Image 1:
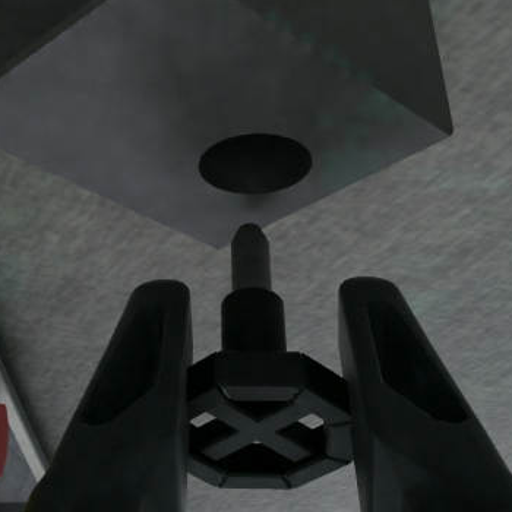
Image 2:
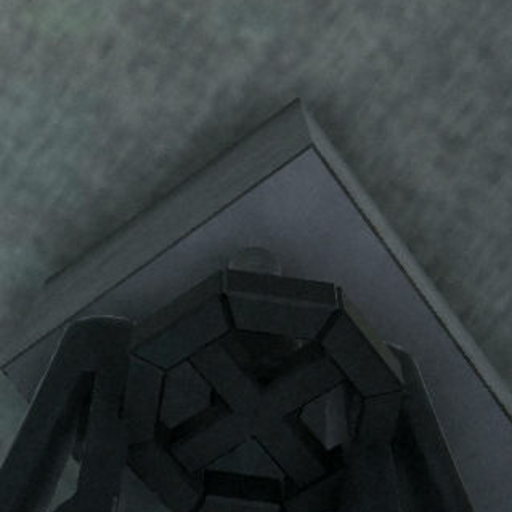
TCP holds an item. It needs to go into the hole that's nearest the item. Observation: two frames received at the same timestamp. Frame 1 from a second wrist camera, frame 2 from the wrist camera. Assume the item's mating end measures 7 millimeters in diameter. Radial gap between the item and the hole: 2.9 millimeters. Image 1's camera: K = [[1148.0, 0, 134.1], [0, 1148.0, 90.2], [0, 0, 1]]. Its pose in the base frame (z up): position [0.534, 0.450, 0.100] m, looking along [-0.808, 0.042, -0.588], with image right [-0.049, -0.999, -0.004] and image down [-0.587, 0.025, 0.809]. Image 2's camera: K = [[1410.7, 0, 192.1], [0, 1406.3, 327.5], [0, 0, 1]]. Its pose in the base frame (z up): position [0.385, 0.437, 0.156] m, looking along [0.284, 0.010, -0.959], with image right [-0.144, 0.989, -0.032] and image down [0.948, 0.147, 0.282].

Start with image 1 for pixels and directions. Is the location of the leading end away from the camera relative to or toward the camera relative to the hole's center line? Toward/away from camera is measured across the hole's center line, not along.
Away
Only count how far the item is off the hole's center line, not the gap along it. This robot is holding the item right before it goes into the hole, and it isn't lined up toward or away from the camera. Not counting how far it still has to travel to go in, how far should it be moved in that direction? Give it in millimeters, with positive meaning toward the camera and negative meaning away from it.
+9.8 mm
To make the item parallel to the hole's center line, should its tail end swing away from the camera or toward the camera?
Away
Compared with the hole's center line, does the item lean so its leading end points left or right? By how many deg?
Right, 1 deg
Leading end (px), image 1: (249, 228)
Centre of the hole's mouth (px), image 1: (255, 165)
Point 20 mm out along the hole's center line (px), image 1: (266, 330)
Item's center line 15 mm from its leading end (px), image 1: (253, 334)
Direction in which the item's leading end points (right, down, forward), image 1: [0.04, -0.68, 0.73]
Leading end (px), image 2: (254, 258)
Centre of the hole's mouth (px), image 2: (232, 352)
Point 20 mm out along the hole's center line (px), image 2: (231, 427)
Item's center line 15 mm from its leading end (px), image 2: (256, 337)
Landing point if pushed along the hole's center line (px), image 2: (254, 251)
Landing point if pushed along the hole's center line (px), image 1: (248, 209)
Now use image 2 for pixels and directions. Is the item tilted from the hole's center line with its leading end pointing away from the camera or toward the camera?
Toward
